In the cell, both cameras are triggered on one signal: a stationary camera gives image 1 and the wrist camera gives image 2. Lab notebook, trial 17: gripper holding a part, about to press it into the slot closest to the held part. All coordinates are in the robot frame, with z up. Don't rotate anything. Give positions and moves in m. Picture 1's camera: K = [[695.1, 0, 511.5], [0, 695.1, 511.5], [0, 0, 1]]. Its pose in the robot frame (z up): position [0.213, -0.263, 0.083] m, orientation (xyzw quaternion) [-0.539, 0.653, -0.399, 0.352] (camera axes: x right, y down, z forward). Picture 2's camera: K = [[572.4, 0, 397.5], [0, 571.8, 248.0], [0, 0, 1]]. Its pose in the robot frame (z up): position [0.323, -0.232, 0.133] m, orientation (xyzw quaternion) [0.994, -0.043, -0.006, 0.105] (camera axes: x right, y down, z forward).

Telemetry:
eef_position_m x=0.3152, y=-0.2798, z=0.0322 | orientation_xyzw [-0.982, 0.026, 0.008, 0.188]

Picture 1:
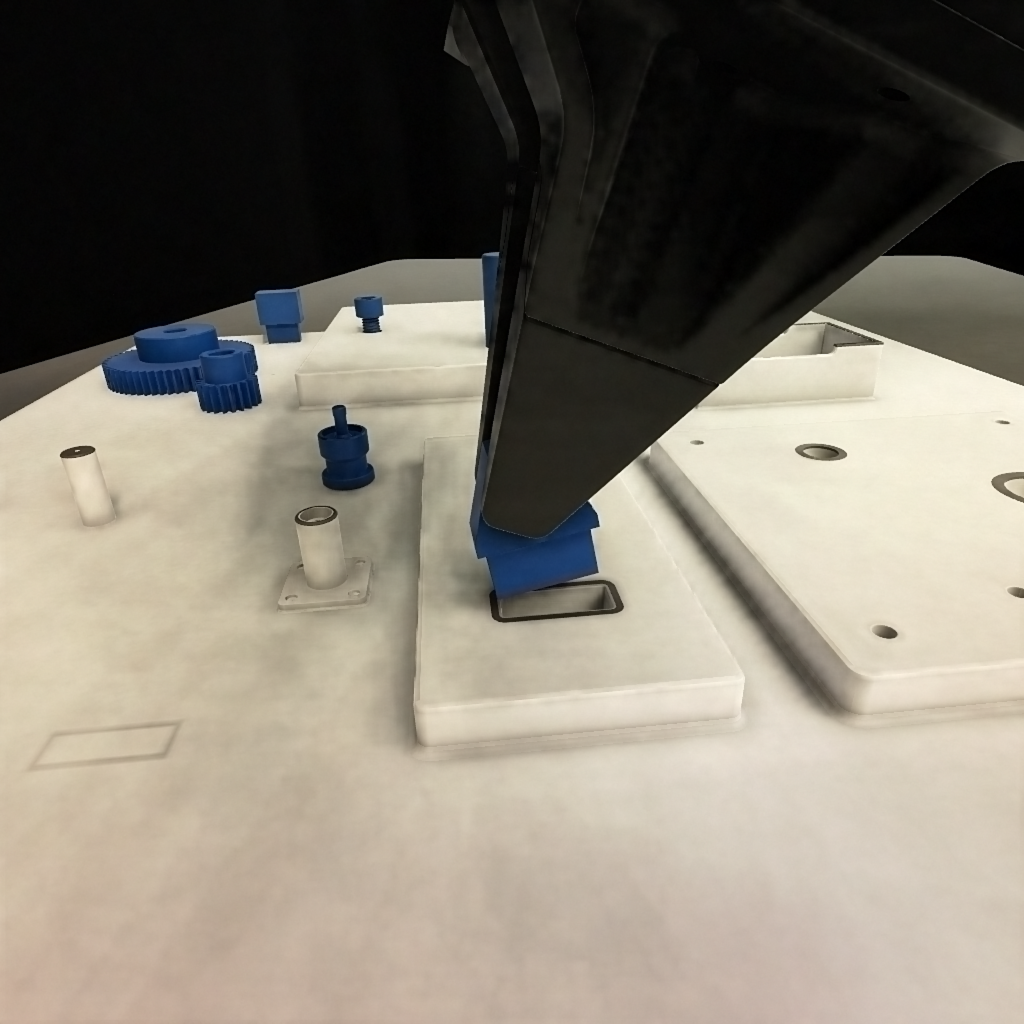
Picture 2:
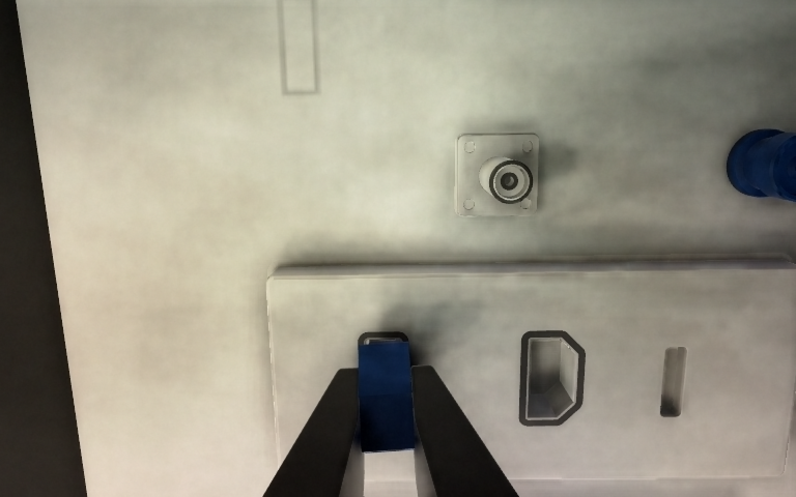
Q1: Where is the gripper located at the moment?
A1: x=0.3152, y=-0.2798, z=0.0322
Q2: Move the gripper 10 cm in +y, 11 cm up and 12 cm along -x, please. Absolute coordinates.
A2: x=0.1952, y=-0.1798, z=0.1422
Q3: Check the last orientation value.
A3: [-0.982, 0.026, 0.008, 0.188]
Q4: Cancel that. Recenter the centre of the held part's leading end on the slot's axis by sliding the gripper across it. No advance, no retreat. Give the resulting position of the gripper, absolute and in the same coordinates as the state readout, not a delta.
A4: x=0.3142, y=-0.2815, z=0.0322
